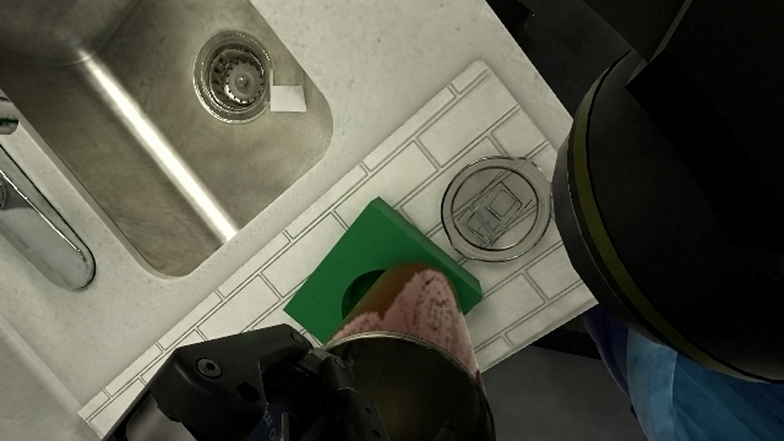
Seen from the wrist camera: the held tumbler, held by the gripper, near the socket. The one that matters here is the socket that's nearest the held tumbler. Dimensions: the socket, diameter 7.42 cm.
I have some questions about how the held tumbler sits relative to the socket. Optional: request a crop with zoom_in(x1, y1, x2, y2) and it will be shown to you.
zoom_in(270, 101, 610, 441)
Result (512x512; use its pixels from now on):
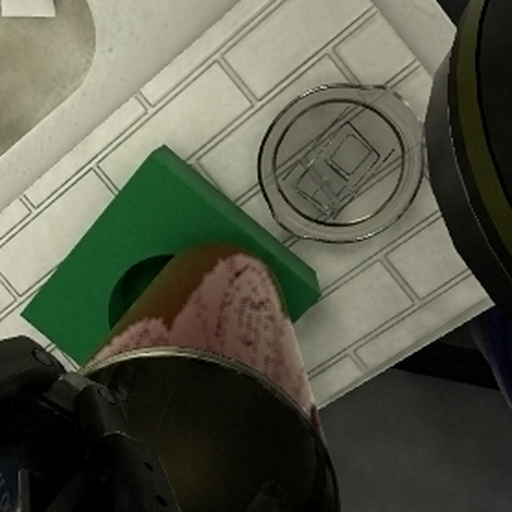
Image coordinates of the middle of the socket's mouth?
x=172, y=318
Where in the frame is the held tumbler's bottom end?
x=218, y=304
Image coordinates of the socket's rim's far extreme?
x=156, y=376
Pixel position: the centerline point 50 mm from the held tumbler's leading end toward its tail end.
x=208, y=348
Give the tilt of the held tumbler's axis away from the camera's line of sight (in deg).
22°
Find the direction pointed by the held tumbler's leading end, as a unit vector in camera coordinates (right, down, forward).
[0.14, -0.15, 0.98]
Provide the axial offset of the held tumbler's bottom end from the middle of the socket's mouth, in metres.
0.0082 m
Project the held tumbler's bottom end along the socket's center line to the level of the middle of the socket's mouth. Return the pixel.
x=219, y=298
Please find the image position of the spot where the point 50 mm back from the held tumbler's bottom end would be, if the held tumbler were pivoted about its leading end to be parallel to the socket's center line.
x=208, y=351
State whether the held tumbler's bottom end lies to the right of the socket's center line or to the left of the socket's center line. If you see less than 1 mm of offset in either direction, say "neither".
right
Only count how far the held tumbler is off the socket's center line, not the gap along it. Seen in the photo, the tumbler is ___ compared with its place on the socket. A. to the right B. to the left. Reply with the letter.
A
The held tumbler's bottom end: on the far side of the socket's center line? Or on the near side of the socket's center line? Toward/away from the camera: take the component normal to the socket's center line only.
near side
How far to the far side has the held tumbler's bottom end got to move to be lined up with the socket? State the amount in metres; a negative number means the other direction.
+0.0196
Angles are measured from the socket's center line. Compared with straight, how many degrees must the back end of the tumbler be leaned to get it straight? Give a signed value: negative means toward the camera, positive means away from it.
+2°
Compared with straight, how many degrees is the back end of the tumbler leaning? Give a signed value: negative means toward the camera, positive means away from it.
-2°
